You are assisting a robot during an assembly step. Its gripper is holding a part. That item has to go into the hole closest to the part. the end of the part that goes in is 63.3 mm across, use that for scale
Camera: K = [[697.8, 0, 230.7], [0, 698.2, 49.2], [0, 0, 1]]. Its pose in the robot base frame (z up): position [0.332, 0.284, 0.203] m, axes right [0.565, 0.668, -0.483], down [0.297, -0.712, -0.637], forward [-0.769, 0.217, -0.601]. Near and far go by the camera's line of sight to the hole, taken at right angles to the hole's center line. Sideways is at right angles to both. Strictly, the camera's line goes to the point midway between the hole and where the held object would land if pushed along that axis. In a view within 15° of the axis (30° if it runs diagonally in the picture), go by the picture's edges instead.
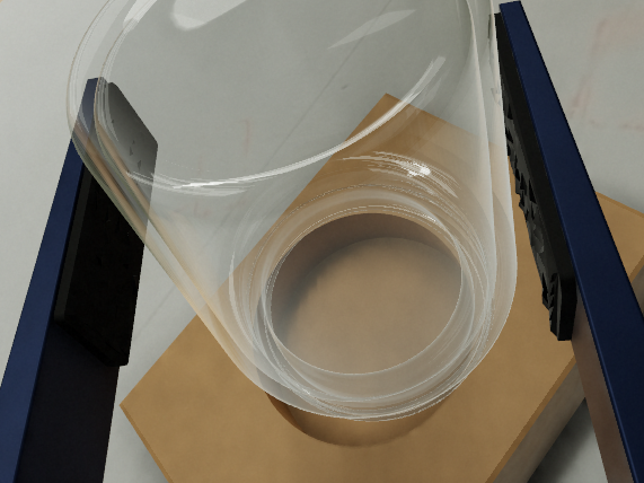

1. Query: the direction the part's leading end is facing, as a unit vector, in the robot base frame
[-0.11, -0.16, -0.98]
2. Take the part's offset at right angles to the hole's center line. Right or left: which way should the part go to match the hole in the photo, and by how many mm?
Left, 6 mm
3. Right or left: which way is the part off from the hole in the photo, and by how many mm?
Right, 6 mm
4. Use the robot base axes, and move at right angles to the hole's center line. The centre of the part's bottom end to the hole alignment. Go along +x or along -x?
-x
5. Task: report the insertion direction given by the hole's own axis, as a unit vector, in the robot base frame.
[0.00, 0.00, -1.00]
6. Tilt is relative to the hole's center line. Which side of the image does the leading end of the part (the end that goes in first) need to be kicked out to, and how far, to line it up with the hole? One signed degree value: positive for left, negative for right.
-10°
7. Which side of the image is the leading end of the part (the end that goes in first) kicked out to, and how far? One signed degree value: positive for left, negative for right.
10°
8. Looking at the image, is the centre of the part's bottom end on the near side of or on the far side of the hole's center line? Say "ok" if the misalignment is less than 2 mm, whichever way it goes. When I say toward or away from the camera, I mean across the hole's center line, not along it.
Near side
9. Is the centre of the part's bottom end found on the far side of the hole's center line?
No
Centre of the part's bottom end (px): (369, 300)
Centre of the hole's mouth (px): (355, 317)
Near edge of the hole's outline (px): (436, 410)
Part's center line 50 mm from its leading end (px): (327, 191)
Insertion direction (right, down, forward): [0.48, 0.64, 0.60]
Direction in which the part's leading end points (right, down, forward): [0.31, 0.70, 0.64]
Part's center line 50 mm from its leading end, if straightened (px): (287, 205)
